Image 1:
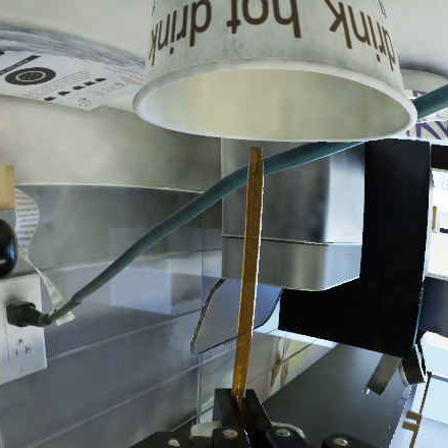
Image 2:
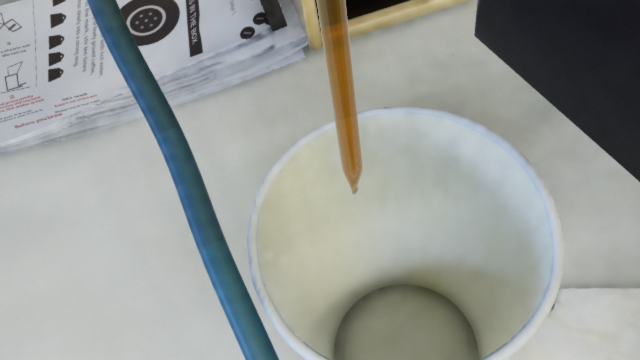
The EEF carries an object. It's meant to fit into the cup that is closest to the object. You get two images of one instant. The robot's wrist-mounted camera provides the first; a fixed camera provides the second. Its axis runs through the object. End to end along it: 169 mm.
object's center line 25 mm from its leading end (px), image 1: [253, 215]
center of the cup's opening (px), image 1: [274, 114]
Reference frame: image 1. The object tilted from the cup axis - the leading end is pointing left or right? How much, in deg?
2.1° right
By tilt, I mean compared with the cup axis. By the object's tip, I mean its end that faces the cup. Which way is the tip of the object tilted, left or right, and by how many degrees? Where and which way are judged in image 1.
Right, 2.1 degrees
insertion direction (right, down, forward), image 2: [0.13, 0.55, 0.83]
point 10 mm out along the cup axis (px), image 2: [398, 209]
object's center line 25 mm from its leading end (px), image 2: [347, 130]
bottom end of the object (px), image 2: [355, 188]
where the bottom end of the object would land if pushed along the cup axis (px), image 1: [256, 122]
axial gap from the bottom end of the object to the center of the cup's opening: 9.3 mm
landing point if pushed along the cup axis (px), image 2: [357, 205]
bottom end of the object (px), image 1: [256, 147]
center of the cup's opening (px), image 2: [398, 227]
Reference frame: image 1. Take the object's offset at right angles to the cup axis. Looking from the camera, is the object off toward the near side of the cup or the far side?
Far side
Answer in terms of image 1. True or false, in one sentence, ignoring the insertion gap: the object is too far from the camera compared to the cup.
True, it is too far from the camera.
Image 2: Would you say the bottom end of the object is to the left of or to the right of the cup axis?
left
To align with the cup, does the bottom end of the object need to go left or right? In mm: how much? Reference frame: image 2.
11.0 mm right
